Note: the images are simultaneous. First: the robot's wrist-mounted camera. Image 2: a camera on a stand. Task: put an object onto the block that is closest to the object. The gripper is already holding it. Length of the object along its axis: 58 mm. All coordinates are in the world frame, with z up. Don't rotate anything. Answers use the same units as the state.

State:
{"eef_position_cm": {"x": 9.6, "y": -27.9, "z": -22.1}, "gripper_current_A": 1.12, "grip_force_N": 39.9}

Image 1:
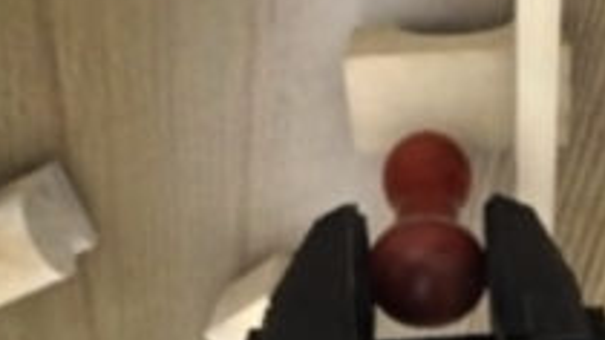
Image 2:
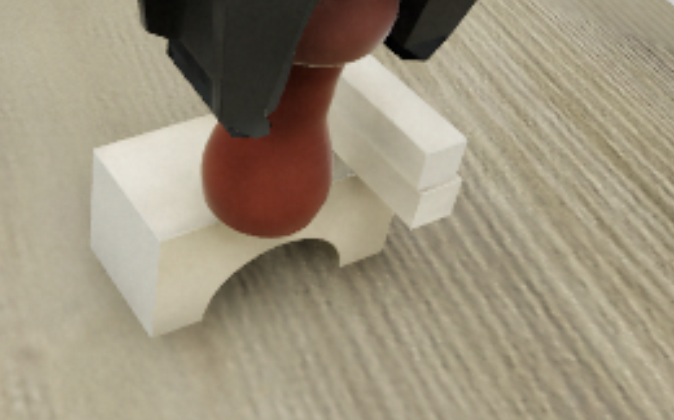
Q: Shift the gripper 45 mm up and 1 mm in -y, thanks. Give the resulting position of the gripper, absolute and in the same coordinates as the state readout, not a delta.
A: {"x": 9.6, "y": -28.0, "z": -17.6}
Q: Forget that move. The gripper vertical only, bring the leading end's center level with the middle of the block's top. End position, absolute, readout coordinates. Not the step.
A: {"x": 9.6, "y": -27.9, "z": -22.6}
